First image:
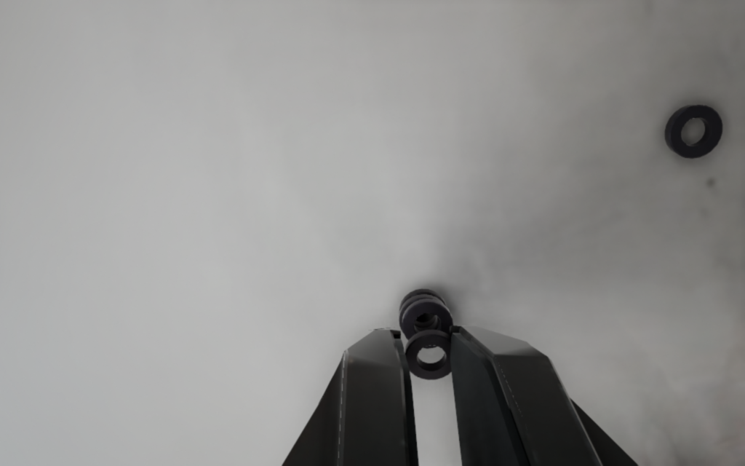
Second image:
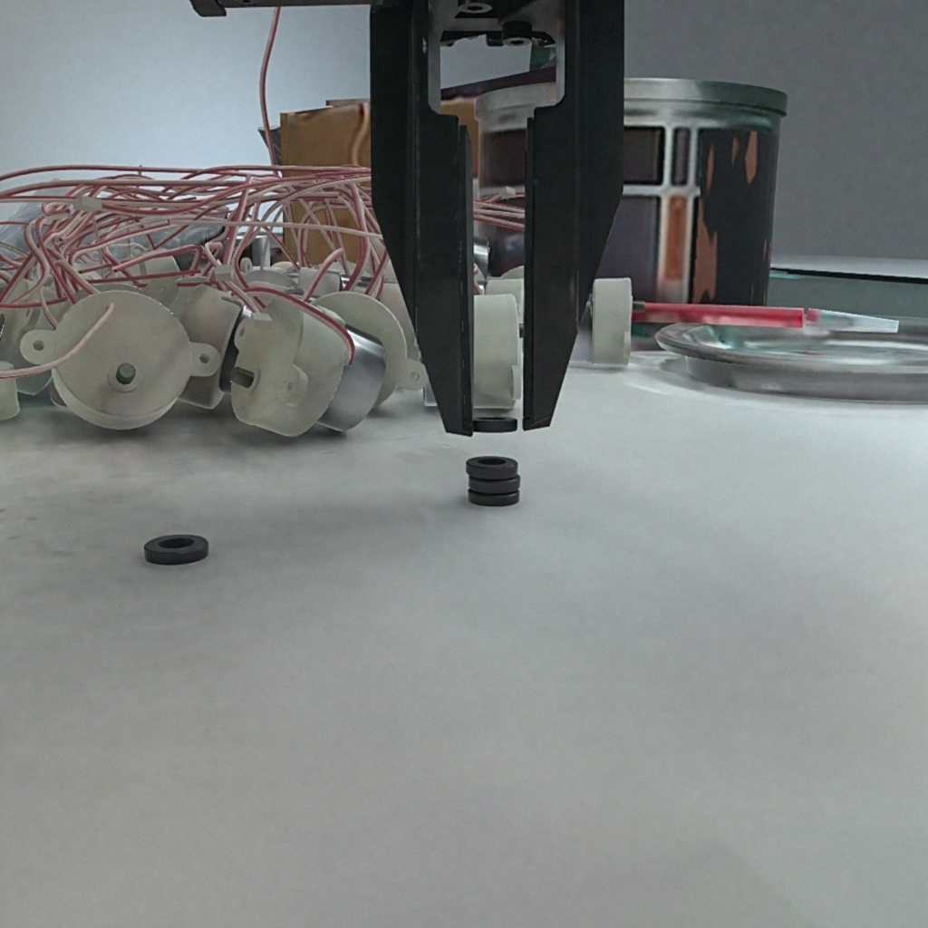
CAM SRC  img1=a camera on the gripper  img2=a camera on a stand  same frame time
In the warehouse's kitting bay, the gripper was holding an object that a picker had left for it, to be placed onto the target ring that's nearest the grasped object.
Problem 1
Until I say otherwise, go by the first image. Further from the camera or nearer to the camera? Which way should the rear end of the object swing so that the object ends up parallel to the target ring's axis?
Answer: nearer
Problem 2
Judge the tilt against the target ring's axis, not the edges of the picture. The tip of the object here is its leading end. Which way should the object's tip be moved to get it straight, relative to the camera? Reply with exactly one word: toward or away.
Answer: away
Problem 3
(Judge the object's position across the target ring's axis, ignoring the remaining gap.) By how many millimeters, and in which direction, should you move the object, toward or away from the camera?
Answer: 2.5 mm toward the camera
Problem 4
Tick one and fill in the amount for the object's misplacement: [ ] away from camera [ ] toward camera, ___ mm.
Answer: Away from camera, 2.5 mm
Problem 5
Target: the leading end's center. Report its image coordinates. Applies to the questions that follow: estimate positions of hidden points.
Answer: (430, 351)
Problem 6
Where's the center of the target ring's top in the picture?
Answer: (427, 326)
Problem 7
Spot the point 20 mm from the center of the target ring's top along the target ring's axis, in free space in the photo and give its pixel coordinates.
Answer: (437, 382)
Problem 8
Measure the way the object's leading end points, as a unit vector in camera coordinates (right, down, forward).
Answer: [0.01, -0.37, 0.93]
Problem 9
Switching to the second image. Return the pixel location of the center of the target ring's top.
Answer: (491, 461)
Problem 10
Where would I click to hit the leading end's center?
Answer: (491, 430)
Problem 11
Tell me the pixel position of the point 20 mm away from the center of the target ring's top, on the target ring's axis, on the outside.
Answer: (493, 350)
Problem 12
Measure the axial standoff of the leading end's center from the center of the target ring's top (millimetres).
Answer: 5.2 mm
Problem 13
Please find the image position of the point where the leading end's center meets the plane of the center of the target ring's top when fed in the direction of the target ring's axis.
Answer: (490, 458)
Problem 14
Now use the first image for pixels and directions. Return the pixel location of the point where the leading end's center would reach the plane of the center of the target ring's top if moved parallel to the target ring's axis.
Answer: (428, 338)
